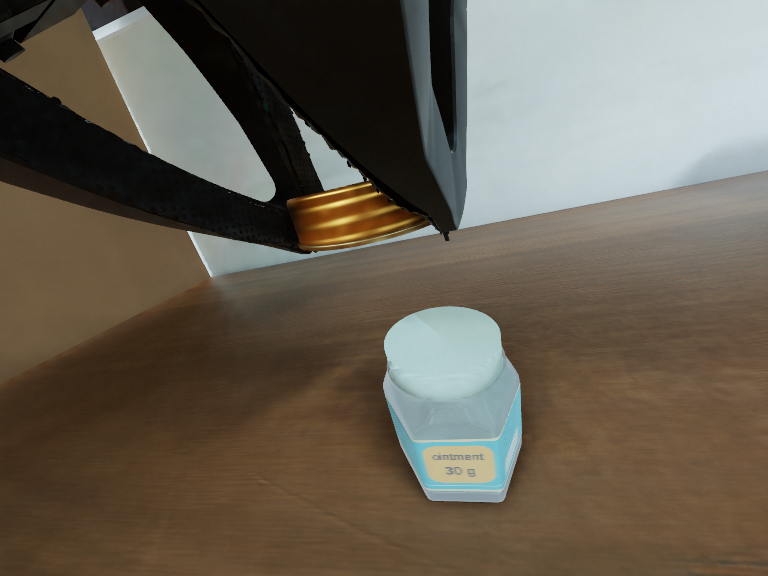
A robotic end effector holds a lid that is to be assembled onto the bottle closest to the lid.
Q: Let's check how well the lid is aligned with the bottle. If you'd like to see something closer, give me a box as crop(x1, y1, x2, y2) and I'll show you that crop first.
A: crop(250, 120, 580, 450)
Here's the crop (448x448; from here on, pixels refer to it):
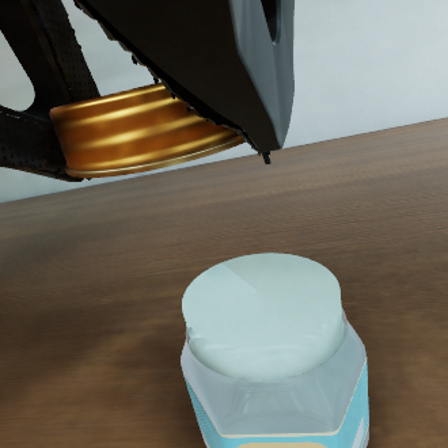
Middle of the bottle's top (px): (256, 290)
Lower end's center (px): (166, 145)
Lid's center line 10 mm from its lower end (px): (154, 92)
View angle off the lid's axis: 81 degrees
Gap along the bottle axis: 34.9 mm
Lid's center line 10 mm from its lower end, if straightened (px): (153, 93)
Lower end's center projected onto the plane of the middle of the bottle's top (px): (202, 291)
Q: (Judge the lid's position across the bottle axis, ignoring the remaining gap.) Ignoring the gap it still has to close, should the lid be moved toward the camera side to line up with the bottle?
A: Yes
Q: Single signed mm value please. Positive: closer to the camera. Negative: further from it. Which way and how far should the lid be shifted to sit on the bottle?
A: 3.9
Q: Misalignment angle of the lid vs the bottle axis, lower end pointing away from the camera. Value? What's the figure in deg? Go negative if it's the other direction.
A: +1
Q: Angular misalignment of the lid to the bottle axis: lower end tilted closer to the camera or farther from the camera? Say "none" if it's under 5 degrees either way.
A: none
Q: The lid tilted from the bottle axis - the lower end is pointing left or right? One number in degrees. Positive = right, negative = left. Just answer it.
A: -1
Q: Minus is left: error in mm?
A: -12.2 mm
